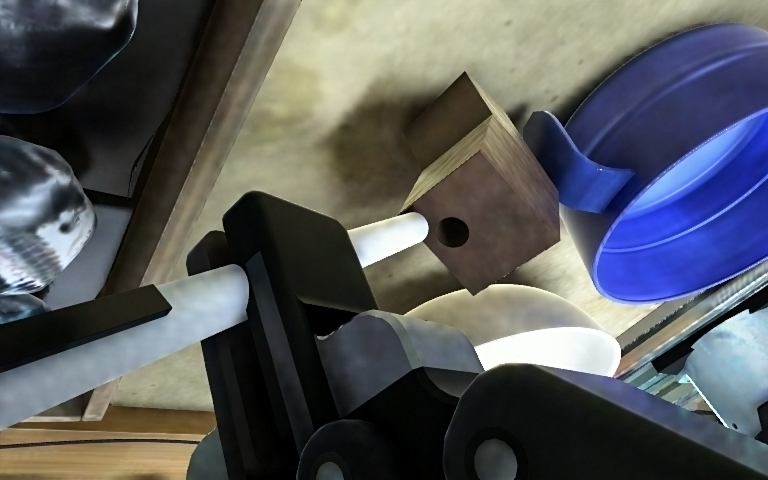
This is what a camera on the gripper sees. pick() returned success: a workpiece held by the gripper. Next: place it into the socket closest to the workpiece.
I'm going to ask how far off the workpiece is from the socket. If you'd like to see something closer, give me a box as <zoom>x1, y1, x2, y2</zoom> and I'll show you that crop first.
<zoom>320, 150, 510, 340</zoom>
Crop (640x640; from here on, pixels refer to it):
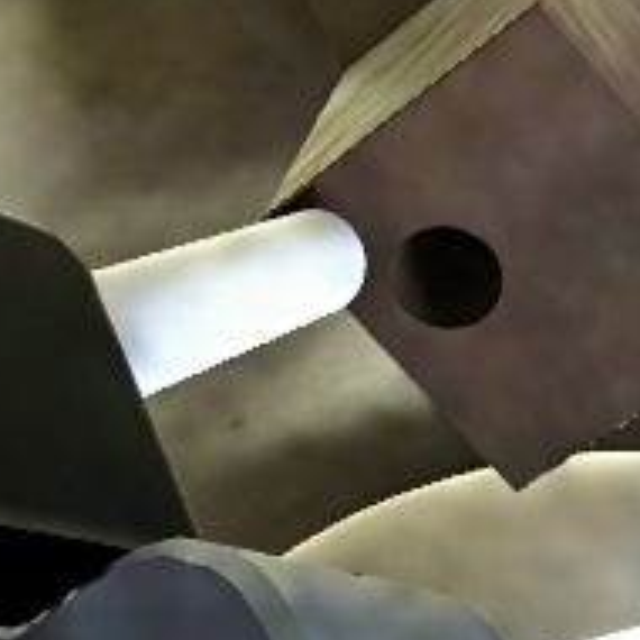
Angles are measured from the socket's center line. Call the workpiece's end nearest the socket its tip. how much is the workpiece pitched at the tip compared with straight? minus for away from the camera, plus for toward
-14°
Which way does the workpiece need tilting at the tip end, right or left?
Left
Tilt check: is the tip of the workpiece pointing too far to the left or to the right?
right
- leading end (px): (321, 259)
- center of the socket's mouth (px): (446, 278)
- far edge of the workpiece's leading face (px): (300, 305)
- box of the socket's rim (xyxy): [390, 226, 502, 328]
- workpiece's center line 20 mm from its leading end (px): (224, 295)
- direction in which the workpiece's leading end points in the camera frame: [0.38, -0.14, 0.91]
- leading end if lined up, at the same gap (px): (438, 299)
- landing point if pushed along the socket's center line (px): (330, 239)
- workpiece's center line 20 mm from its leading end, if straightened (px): (262, 383)
